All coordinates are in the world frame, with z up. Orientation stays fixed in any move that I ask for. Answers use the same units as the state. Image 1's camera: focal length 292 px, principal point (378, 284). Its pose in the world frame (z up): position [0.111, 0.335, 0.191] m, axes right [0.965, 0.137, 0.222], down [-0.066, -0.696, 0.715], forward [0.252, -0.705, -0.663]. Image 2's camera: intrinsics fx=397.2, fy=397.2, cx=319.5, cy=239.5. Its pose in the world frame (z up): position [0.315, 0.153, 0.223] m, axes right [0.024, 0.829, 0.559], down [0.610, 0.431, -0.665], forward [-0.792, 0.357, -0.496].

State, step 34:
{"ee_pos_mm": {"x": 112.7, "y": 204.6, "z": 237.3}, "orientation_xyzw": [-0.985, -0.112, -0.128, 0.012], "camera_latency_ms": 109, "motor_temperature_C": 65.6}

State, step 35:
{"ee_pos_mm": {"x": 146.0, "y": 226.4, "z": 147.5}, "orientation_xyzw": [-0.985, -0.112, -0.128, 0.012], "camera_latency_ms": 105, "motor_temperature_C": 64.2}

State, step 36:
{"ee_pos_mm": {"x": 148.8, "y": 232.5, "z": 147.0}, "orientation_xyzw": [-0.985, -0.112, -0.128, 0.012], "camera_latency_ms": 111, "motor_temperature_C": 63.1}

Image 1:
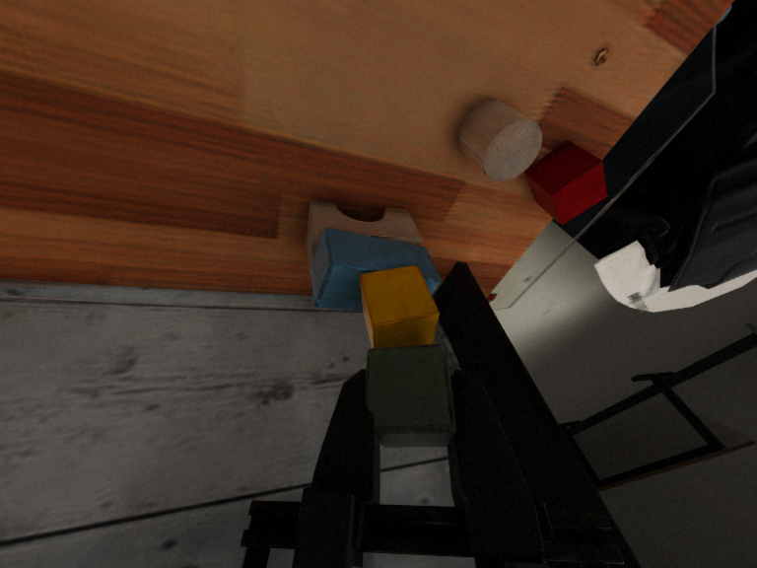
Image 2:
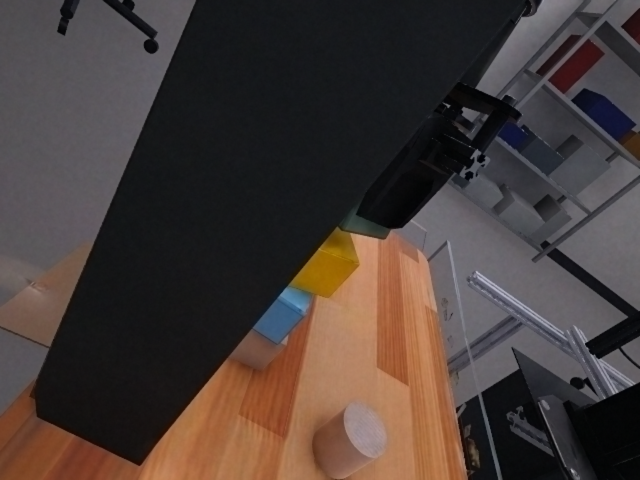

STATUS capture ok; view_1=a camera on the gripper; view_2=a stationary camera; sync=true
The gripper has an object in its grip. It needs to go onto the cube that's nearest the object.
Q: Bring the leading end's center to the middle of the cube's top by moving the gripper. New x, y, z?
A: {"x": 150.2, "y": 231.2, "z": 135.9}

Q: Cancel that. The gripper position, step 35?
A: {"x": 146.0, "y": 226.4, "z": 147.5}

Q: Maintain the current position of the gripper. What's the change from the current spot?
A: {"x": 0.0, "y": 0.0, "z": 0.0}
